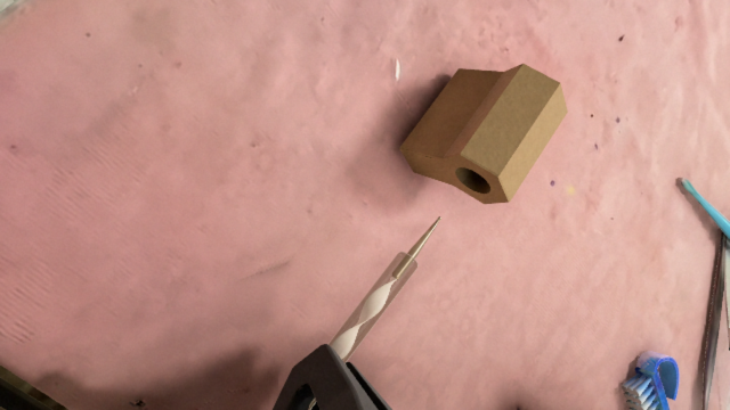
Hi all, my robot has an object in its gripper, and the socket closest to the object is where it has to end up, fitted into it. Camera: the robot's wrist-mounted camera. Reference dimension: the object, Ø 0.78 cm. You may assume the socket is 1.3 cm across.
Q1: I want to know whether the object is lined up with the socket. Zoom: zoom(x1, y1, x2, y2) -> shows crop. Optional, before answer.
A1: zoom(350, 140, 520, 310)
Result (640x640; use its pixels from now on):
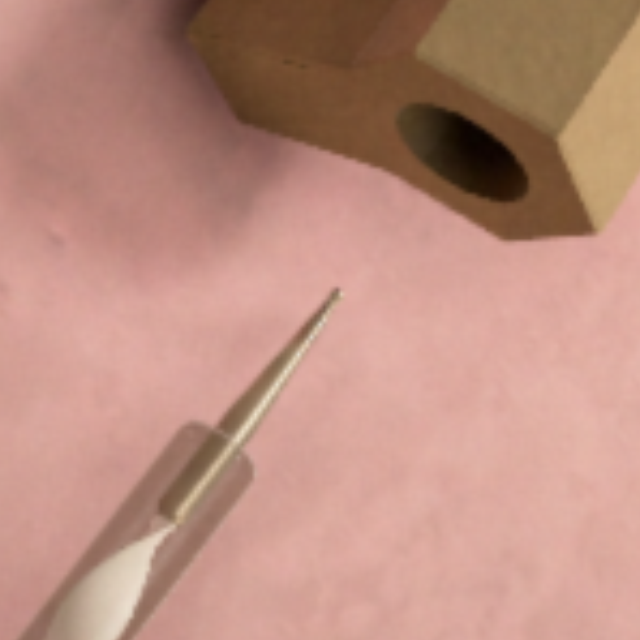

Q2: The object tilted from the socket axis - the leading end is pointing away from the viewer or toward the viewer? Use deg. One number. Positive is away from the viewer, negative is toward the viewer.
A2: -5

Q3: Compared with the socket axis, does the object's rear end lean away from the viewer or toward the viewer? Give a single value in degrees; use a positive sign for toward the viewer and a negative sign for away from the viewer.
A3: -5

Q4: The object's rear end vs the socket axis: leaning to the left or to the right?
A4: Left

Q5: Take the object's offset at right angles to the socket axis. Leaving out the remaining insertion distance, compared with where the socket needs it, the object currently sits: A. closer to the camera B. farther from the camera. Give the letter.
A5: B

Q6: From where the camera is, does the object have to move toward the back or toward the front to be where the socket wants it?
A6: front

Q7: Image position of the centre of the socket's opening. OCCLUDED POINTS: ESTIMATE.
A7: (461, 153)

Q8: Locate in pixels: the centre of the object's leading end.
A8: (340, 290)

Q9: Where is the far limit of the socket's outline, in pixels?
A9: (443, 179)

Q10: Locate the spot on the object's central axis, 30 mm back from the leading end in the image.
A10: (128, 569)

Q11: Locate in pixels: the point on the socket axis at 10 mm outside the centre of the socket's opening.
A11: (400, 243)

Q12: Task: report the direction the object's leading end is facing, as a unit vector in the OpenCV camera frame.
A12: [0.61, -0.77, 0.19]

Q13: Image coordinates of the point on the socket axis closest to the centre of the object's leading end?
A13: (368, 290)

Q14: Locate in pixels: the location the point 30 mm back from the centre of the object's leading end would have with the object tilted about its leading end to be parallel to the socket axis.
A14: (145, 576)

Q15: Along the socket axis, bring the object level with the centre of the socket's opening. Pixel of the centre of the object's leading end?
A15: (432, 156)

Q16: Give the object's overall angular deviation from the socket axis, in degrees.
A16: 6°
